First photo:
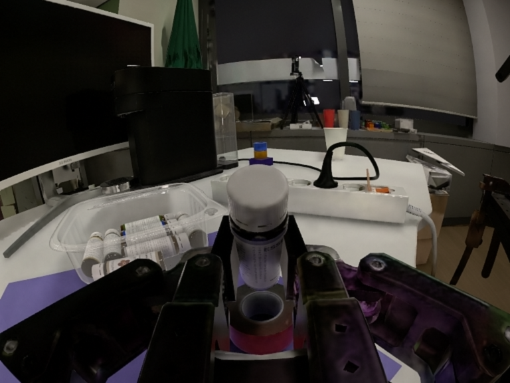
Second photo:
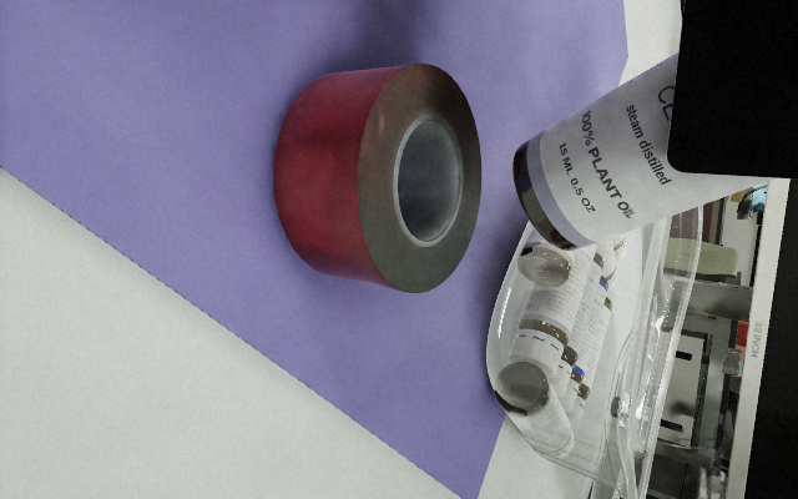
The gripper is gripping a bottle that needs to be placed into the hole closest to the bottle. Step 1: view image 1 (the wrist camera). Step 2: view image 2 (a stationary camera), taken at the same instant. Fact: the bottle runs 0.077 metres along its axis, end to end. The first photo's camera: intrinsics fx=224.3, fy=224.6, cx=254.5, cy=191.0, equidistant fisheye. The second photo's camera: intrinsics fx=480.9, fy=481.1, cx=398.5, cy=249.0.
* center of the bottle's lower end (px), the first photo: x=260, y=274
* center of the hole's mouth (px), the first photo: x=261, y=305
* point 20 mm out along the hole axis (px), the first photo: x=260, y=284
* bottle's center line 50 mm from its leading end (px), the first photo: x=259, y=228
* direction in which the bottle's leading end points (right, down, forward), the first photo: [0.03, 0.69, 0.72]
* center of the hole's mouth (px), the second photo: x=431, y=181
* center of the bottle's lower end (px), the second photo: x=546, y=197
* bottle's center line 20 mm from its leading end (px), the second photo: x=647, y=150
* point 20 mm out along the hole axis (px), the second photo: x=514, y=184
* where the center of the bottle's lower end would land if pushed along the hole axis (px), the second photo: x=432, y=191
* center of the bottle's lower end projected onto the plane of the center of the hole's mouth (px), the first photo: x=262, y=303
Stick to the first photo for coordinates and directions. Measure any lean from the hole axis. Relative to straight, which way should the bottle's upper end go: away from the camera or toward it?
Its upper end should go away from the camera.
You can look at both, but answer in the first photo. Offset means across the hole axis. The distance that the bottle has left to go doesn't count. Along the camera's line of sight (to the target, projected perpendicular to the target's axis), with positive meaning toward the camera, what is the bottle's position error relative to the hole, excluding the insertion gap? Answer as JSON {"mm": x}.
{"mm": -2}
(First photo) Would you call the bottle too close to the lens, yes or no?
No
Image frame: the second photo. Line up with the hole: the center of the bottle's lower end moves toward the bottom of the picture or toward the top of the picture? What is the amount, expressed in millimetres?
up, 2 mm
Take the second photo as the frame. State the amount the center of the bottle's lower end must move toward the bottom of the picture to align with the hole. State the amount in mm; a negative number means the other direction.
-2
